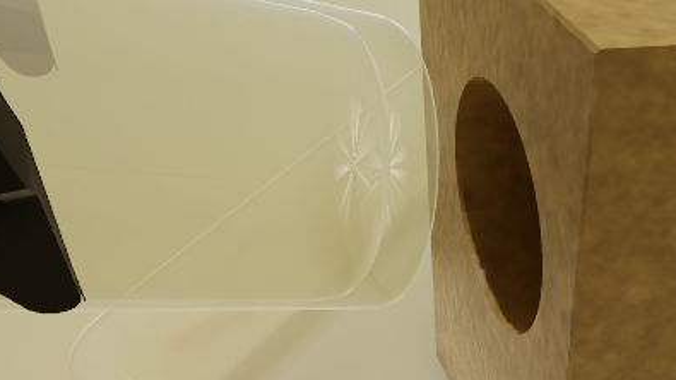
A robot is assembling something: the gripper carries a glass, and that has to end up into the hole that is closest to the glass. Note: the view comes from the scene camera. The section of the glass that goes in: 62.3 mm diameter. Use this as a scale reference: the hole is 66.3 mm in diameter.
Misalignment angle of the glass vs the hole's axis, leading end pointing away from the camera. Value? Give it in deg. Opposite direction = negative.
9
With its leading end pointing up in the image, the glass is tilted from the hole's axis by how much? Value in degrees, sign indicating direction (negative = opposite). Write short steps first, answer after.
Leading end at [390, 168]
50 mm back along its center line: [125, 143]
If it were straight, that would be at [133, 197]
The difference has a component of 52.3 px up in the image
At about 5.51 px/mm, that's 52.3 / 5.51 = 9.5 mm
Its back end leans asin(9.5 / 50) = 11° that way, so its leading end points down in the image
Answer: -11
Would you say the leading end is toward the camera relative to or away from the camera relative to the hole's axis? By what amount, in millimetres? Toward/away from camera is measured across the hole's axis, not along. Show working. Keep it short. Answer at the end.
Leading end at [390, 168], hole at [494, 210]
Gap along the axis ≈ 28.2 mm
Pushed straight in, it lands at [510, 155]
Its miss has a component of 24.8 px toward the camera
Scale that way ≈ 1.24 px/mm
Offset = 24.8 / 1.24 = 20.0 mm
Answer: Toward, 20.0 mm
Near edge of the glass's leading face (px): [444, 162]
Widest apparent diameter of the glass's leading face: 276 px
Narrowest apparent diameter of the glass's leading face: 94 px
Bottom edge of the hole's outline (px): [514, 333]
